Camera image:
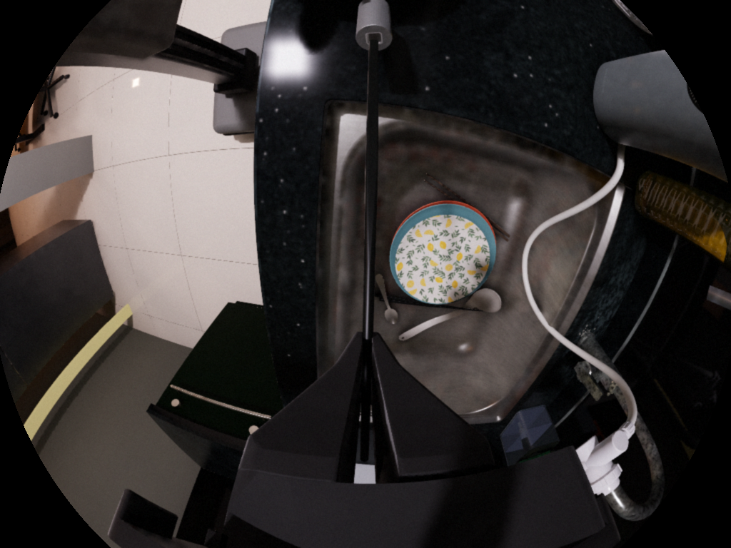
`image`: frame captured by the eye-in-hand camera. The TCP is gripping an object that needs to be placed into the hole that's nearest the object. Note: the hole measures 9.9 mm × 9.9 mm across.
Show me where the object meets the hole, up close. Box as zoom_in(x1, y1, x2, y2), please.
zoom_in(320, 0, 420, 100)
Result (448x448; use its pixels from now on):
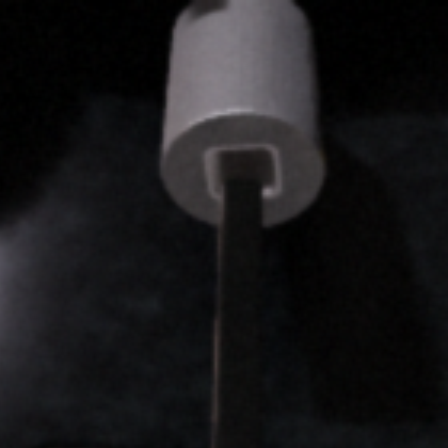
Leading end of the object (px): (241, 190)
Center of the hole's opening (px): (243, 172)
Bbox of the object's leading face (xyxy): [219, 174, 263, 206]
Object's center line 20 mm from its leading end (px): (240, 262)
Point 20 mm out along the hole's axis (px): (243, 240)
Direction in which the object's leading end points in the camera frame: [0.02, -1.00, 0.09]
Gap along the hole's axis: 12 mm
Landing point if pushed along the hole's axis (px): (241, 153)
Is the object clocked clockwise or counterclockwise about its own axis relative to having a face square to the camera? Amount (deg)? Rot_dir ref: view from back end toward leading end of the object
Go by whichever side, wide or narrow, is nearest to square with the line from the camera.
Can't tell exactly from this view: probably between 20.0 degrees clockwise and 8.0 degrees counterclockwise. A closer look or another angle would help.
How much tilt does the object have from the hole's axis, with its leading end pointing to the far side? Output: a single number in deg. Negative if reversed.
1.4
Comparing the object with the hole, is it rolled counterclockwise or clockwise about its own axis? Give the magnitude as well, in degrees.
Unclear from this view: probably between 35.0 degrees clockwise and 7.0 degrees clockwise. I'd look again from closer, or from another side.
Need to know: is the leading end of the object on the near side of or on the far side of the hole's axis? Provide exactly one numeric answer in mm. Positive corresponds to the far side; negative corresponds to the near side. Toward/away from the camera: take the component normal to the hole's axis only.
-4
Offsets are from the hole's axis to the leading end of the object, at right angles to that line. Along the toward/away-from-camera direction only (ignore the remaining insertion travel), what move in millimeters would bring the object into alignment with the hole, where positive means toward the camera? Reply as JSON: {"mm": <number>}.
{"mm": -4}
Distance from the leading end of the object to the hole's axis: 4 mm
